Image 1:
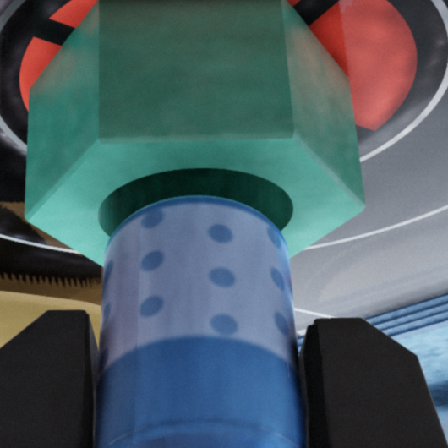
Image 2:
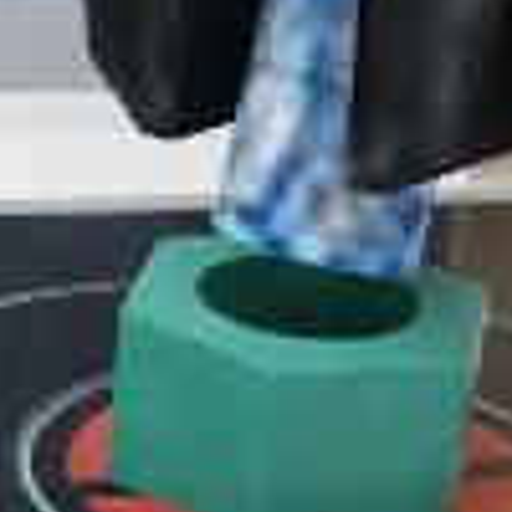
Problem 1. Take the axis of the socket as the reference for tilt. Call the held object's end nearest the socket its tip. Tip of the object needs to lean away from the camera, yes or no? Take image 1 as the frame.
No
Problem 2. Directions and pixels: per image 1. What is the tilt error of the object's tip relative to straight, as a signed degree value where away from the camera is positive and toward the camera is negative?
+16°
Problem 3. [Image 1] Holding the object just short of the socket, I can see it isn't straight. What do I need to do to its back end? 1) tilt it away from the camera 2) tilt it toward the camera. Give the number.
1
